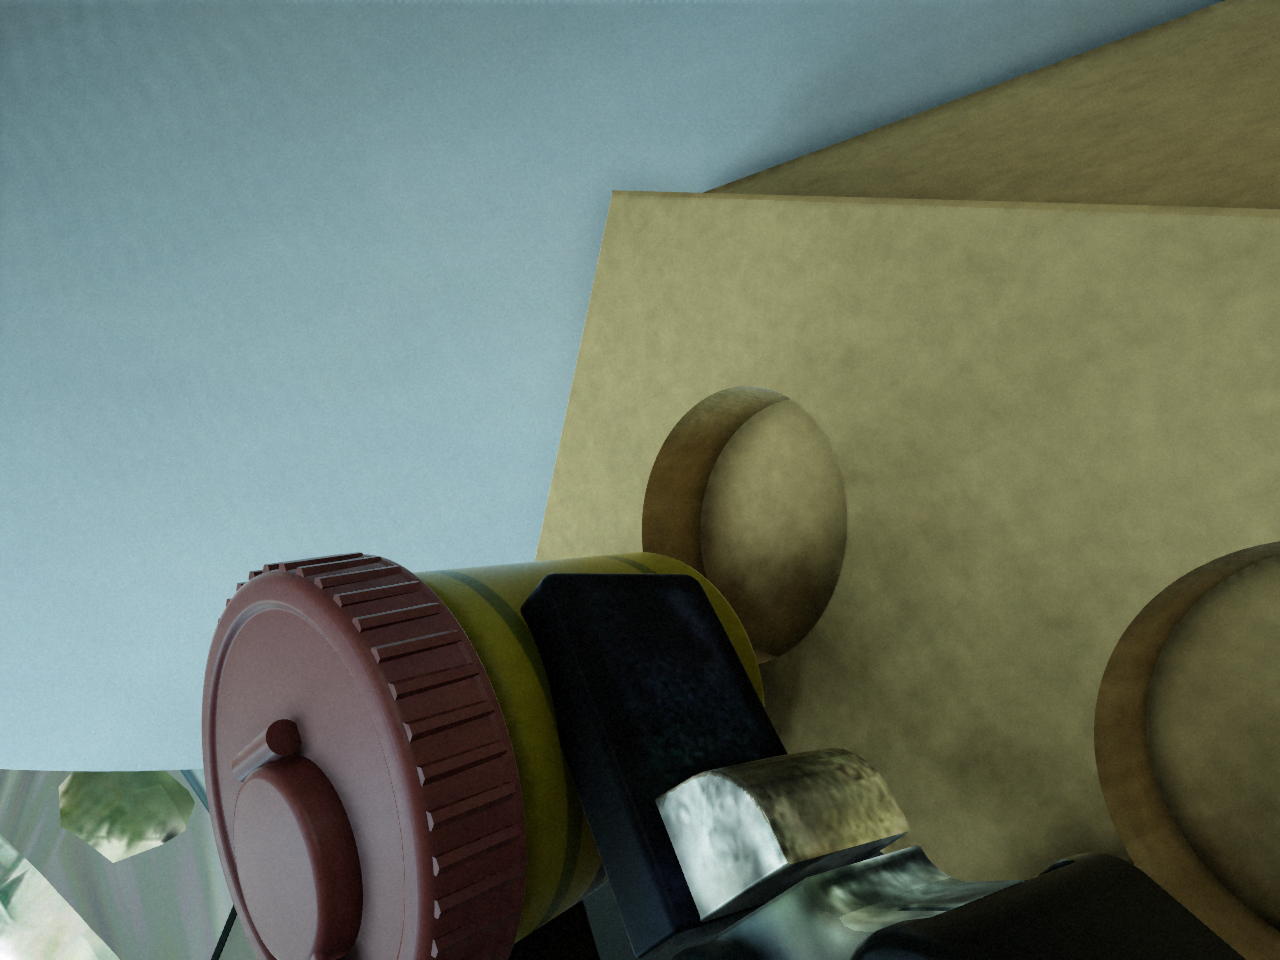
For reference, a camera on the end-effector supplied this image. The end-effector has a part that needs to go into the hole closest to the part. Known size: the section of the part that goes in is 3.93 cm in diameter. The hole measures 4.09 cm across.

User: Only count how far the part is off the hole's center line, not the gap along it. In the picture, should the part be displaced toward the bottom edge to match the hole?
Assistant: No
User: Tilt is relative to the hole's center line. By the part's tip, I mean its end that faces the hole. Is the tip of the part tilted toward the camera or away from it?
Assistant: away
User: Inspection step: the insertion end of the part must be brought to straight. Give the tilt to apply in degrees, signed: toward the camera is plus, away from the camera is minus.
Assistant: 4.6°
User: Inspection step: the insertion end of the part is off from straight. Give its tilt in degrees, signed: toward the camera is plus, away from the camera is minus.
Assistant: -4.6°
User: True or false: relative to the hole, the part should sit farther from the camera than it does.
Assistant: False
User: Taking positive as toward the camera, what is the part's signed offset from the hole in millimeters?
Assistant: -6.3 mm
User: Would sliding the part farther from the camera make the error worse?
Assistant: Yes
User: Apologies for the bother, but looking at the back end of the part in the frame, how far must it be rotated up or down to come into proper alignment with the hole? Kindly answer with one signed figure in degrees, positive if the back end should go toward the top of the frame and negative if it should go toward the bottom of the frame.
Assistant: +8.7°
